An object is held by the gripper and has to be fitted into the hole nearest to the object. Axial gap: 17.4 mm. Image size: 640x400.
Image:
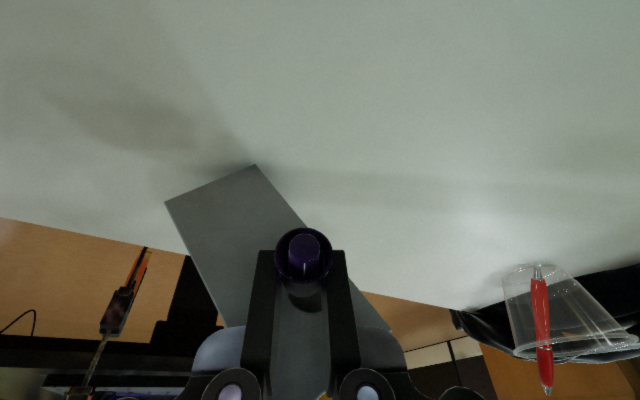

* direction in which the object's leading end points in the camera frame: [-0.07, 0.53, 0.84]
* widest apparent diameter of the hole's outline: 50 px
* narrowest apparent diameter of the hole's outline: 49 px
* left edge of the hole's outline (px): (286, 284)
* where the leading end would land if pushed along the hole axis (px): (302, 292)

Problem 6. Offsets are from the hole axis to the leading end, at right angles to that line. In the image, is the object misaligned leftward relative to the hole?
Yes

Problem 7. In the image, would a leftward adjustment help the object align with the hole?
No
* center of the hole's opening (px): (311, 286)

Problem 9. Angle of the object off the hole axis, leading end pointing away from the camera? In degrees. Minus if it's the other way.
7

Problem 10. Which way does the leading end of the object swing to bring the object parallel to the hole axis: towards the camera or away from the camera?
towards
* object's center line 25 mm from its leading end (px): (304, 252)

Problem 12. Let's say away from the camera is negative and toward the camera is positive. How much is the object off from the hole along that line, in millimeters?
+2.8 mm

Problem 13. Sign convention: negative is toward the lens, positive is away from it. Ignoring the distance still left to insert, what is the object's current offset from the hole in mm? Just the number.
-2.8
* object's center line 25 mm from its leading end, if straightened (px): (304, 243)

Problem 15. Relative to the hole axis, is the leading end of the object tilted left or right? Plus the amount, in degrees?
0 degrees
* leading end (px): (302, 276)
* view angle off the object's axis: 17 degrees
